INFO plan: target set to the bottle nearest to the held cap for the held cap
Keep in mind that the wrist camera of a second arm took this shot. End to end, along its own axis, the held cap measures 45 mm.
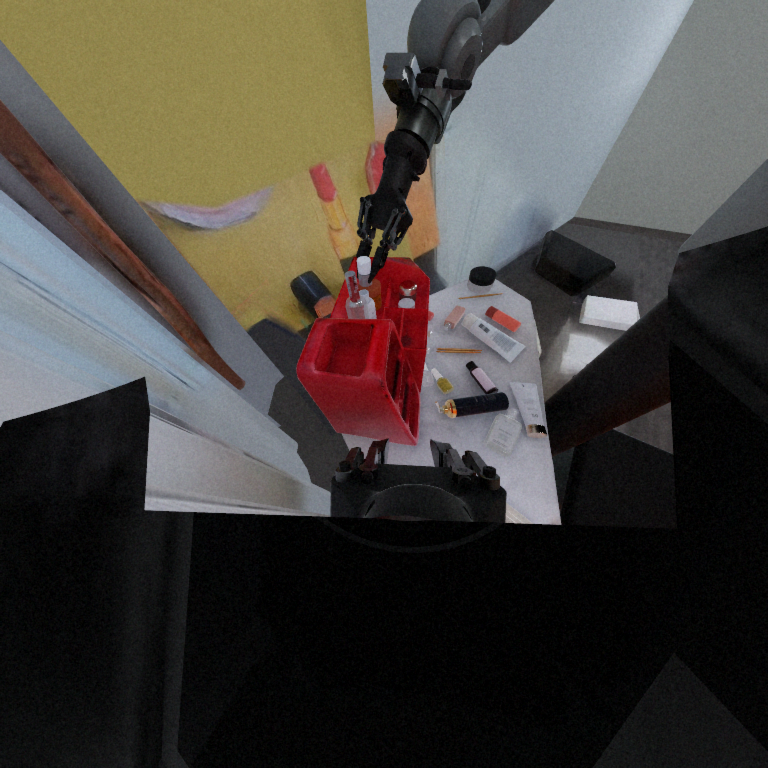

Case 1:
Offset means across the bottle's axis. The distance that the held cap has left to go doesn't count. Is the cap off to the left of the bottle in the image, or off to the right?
It's off to the right.
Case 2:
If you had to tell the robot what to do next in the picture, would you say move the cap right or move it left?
I'd say move it left.
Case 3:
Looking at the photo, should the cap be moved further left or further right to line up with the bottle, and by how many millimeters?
Further left, 7 mm
